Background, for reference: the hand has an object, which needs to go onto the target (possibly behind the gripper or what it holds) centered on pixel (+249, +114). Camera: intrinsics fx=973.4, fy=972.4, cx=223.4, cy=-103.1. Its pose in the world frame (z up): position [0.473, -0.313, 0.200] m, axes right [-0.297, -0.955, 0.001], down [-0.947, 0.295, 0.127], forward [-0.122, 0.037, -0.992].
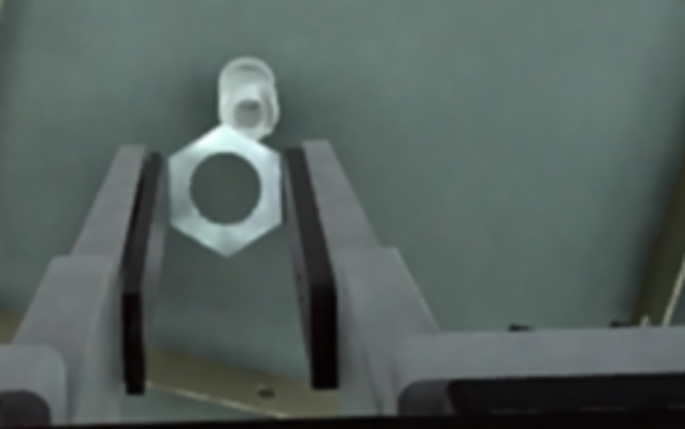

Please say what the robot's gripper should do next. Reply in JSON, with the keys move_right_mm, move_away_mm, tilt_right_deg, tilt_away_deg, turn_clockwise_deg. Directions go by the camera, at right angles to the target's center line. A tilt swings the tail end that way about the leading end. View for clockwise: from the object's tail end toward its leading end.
{"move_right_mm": 4.5, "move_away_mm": -1.8, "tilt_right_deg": 0, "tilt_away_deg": 19, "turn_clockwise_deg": 0}

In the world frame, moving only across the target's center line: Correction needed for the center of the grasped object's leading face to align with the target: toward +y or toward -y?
-y

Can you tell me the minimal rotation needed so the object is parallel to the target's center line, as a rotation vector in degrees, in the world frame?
[-5, -19, 0]

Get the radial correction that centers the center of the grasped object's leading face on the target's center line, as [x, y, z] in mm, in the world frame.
[0.5, -4.8, 0.0]

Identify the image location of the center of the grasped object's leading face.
(225, 187)

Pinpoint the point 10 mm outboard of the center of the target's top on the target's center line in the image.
(250, 133)

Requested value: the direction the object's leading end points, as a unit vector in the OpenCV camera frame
[0.02, 0.21, 0.98]

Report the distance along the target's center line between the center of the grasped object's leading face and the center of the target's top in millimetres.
28 mm

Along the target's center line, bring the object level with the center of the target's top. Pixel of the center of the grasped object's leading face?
(225, 124)
